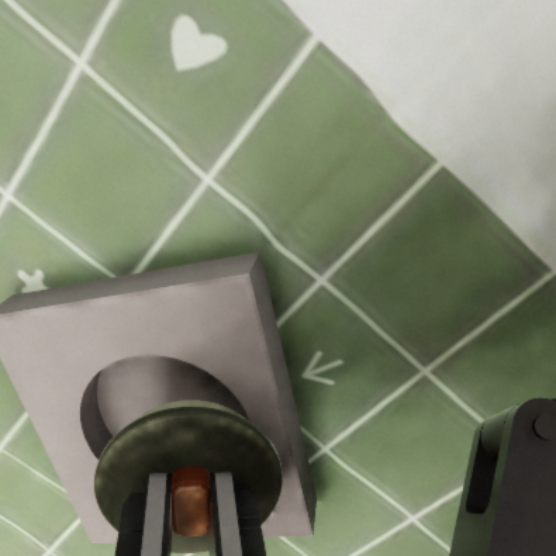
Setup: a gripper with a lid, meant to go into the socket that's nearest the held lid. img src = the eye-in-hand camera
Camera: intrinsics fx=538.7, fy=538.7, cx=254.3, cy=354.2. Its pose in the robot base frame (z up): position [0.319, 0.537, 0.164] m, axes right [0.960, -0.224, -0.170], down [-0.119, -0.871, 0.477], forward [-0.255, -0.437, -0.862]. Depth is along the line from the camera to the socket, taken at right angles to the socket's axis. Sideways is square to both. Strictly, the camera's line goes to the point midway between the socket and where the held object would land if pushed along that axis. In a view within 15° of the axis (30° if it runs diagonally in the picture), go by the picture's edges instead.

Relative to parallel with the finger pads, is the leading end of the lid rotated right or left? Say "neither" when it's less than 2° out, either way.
neither
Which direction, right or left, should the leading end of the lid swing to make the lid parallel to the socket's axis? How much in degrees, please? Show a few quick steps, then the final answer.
Leading end at (190, 459)
20 mm back along its center line: (190, 503)
If it were straight, that would be at (172, 502)
The difference has a component of 16.7 px right
At about 3.28 px/mm, that's 16.7 / 3.28 = 5.1 mm
Its tail end leans asin(5.1 / 20) = 15° that way, so its leading end points left
=> Right, 15°
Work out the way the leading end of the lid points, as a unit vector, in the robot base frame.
[-0.26, 0.07, -0.96]
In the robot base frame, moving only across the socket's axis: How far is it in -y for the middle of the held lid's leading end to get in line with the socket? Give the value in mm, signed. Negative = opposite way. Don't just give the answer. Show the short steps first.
Move right ≈ -11.4 mm, along [0.80, -0.60, 0.00]
Move away from the camera ≈ 1.0 mm, along [-0.60, -0.80, 0.00]
y: -11.4 × -0.6 + 1.0 × -0.8 = 6.0 mm
=> -6.0
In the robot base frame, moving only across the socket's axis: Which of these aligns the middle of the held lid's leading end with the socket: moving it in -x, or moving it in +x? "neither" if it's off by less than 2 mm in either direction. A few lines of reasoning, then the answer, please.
Move right ≈ -11.4 mm, along [0.80, -0.60, 0.00]
Move away from the camera ≈ 1.0 mm, along [-0.60, -0.80, 0.00]
x: -11.4 × 0.8 + 1.0 × -0.6 = -9.7 mm
=> -x
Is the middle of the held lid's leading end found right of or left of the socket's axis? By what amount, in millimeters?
Right, 11.4 mm
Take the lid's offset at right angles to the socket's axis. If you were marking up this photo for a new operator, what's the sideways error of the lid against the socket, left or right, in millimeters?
Right, 11.4 mm
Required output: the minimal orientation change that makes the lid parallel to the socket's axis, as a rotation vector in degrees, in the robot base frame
[-4, -15, 0]
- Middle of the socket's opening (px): (165, 434)
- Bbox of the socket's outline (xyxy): [80, 355, 254, 501]
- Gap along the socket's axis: 7.6 mm
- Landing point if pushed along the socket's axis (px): (196, 445)
